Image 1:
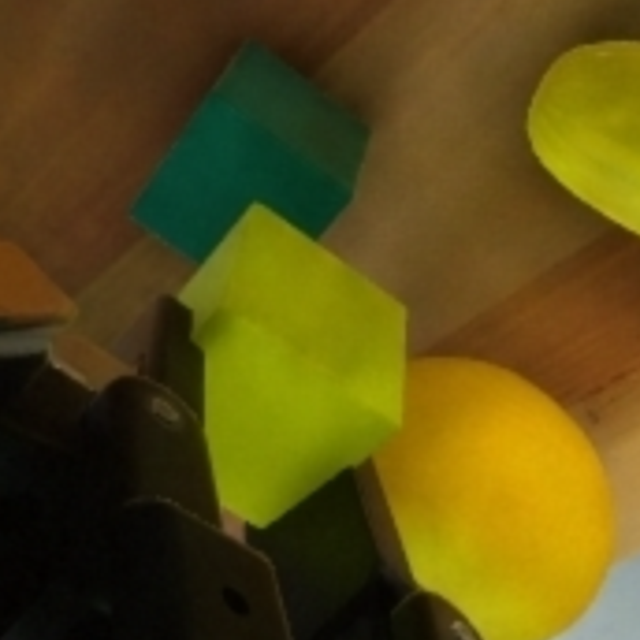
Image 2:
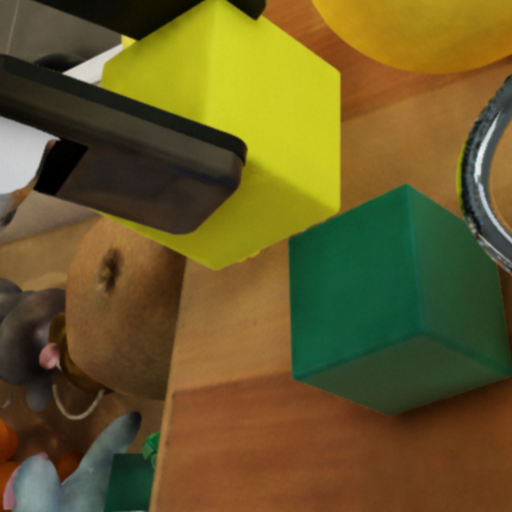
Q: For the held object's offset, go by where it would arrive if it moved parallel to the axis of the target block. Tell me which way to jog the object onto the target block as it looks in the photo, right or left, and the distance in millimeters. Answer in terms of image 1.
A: Left, 13 millimeters
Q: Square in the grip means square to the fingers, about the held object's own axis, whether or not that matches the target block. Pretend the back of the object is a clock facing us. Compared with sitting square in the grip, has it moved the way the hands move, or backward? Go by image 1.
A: It has moved backward, 5°.
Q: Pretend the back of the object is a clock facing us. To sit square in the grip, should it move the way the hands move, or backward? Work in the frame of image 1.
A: It should move the way the hands move, 5°.
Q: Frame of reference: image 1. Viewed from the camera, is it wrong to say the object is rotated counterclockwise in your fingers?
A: No
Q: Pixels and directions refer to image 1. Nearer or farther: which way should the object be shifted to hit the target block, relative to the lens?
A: Nearer
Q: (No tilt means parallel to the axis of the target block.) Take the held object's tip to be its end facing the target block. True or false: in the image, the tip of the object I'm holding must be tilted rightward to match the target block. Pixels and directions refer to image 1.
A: True
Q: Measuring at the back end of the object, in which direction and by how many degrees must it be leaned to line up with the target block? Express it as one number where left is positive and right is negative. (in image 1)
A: +4°
